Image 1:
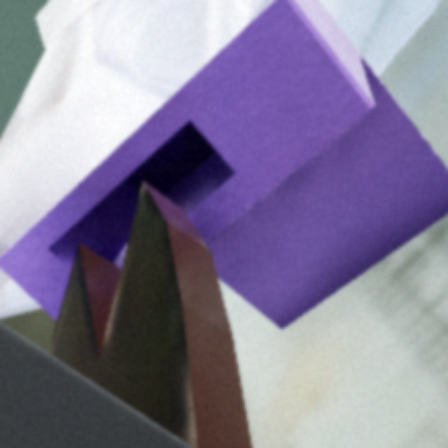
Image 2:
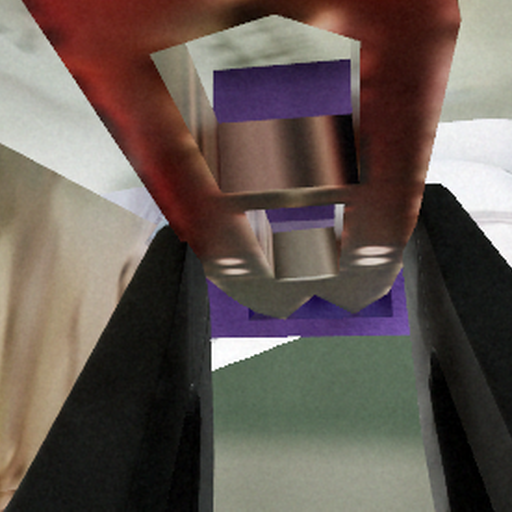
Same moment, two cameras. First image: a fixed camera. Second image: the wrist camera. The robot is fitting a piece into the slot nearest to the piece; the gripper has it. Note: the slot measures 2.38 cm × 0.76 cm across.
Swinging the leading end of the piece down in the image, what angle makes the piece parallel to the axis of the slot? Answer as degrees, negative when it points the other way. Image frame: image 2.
-22
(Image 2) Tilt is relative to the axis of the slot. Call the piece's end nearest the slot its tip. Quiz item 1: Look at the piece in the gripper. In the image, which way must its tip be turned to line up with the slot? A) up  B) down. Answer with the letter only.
A
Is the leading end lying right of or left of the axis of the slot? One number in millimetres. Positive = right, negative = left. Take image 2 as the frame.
0.0
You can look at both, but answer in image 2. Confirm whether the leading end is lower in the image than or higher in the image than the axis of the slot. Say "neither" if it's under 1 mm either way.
neither
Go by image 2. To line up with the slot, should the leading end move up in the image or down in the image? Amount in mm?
Down, 0.2 mm
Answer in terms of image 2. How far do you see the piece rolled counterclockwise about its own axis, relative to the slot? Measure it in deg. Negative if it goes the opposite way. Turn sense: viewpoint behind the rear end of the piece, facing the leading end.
3
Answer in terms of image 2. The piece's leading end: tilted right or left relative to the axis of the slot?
Left
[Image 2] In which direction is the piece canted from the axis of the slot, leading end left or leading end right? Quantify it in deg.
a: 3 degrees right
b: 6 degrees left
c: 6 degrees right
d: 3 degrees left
d
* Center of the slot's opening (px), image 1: (138, 212)
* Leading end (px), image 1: (131, 224)
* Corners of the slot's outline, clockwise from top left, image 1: (47, 248), (189, 120), (235, 173), (92, 292)
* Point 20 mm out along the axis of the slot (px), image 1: (85, 286)
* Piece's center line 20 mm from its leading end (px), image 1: (126, 363)
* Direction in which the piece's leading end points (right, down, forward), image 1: [-0.10, -0.73, 0.68]
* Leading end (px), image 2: (316, 299)
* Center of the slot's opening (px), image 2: (318, 296)
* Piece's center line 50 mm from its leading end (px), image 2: (299, 213)
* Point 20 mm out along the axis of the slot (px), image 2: (305, 326)
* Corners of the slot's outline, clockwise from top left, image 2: (246, 275), (390, 270), (393, 316), (249, 320)
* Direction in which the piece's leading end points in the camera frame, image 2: [0.12, 0.32, 0.94]
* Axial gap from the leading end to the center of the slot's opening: 3.5 mm
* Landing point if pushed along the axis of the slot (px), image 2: (318, 294)
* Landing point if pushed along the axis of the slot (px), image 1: (139, 214)
